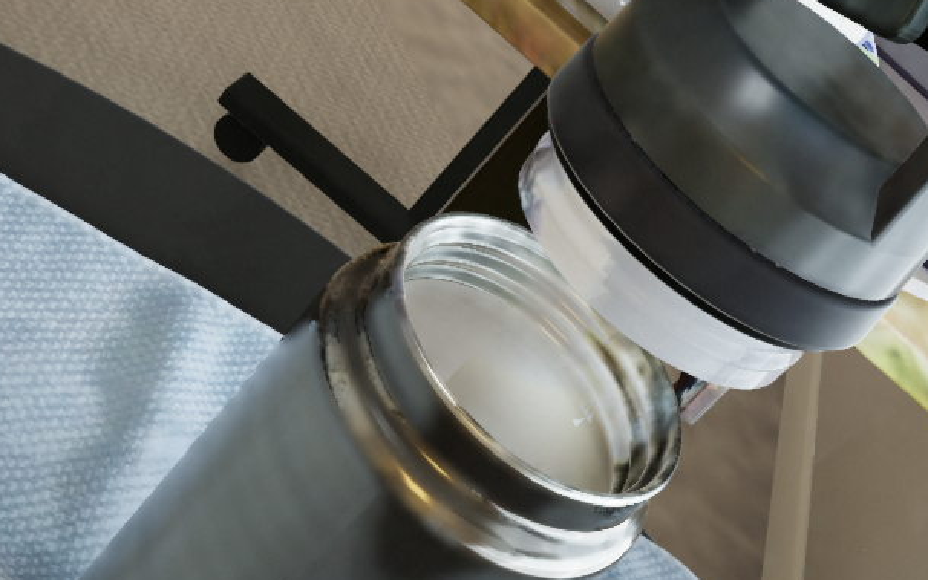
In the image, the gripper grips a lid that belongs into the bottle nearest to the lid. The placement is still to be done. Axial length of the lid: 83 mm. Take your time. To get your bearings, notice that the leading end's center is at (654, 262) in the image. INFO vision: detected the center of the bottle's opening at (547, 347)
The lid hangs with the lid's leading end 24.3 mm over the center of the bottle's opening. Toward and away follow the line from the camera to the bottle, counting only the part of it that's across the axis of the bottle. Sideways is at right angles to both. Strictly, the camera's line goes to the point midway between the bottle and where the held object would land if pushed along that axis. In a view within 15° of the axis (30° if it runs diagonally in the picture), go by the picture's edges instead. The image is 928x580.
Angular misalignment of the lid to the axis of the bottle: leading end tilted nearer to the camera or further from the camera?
nearer
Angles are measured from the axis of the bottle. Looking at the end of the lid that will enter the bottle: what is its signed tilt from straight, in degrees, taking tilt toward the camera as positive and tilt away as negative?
2°
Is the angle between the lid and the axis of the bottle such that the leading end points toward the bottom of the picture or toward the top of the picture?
down
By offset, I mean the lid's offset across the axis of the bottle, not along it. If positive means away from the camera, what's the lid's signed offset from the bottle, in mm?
+14.0 mm
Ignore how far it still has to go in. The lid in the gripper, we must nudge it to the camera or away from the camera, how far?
To the camera, 14.0 mm.
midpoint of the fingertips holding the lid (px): (887, 29)
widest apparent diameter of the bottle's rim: 341 px
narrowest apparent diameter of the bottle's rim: 183 px
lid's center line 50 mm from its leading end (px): (820, 79)
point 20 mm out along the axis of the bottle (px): (608, 289)
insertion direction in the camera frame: [-0.57, 0.60, 0.56]
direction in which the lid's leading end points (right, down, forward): [-0.54, 0.67, 0.52]
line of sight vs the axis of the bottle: 57°
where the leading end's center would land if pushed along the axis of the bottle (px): (581, 332)
